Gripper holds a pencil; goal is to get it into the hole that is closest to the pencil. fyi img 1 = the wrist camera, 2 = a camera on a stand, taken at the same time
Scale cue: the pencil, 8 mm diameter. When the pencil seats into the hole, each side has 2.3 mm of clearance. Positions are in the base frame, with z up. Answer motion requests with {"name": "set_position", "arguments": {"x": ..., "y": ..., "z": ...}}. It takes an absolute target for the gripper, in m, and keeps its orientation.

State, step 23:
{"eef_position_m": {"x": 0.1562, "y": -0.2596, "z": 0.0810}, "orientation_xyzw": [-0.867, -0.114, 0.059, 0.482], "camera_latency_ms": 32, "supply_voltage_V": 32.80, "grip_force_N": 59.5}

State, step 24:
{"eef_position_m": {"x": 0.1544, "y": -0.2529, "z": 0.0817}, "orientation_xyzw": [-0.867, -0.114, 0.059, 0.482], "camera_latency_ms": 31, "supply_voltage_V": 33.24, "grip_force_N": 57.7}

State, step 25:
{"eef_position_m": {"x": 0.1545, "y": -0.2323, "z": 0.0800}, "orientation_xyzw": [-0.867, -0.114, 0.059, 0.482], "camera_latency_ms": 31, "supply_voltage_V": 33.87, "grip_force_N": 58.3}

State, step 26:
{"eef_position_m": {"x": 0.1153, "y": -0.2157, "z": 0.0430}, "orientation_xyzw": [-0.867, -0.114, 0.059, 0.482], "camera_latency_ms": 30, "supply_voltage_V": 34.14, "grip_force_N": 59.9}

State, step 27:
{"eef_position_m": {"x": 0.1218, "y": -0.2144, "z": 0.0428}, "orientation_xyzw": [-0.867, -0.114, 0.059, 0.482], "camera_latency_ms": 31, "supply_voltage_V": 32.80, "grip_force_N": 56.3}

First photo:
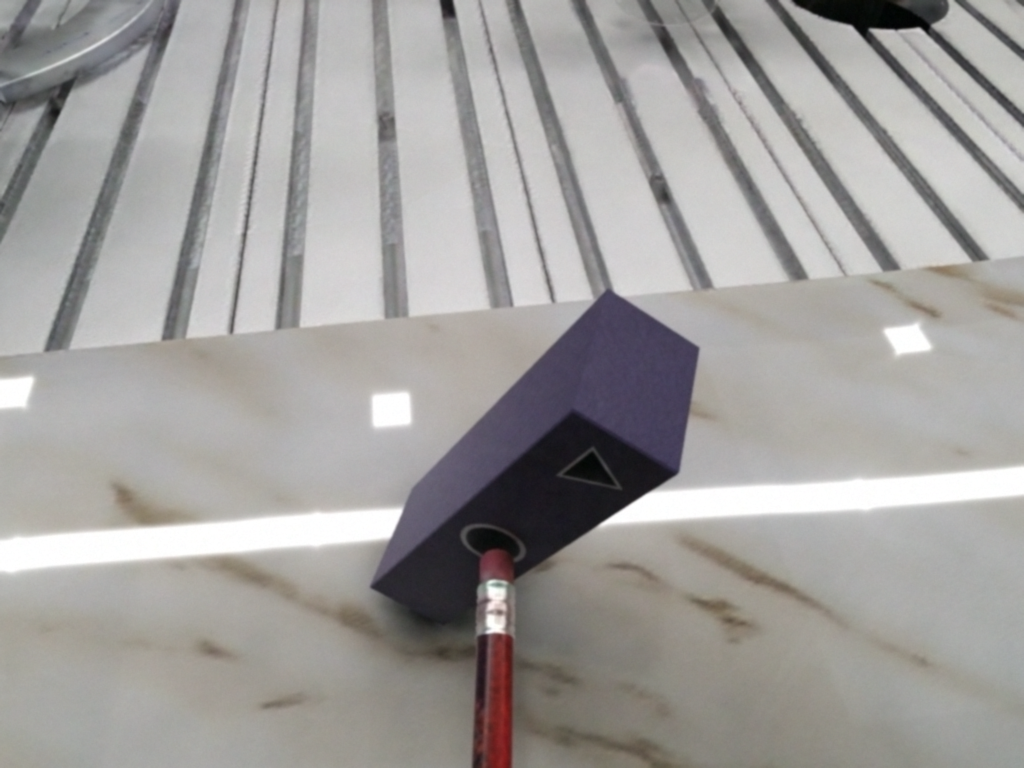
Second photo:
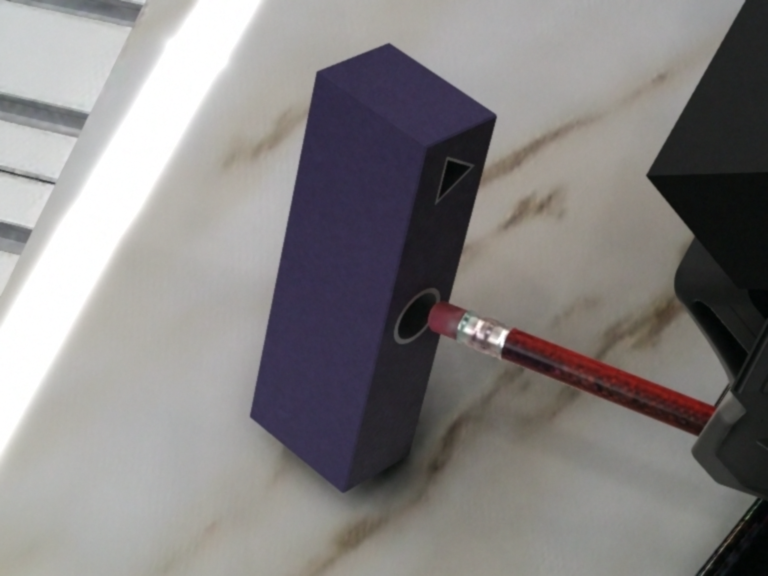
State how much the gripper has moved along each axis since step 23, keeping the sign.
{"x": -0.0344, "y": 0.0452, "z": -0.0382}
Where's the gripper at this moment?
{"x": 0.1218, "y": -0.2144, "z": 0.0428}
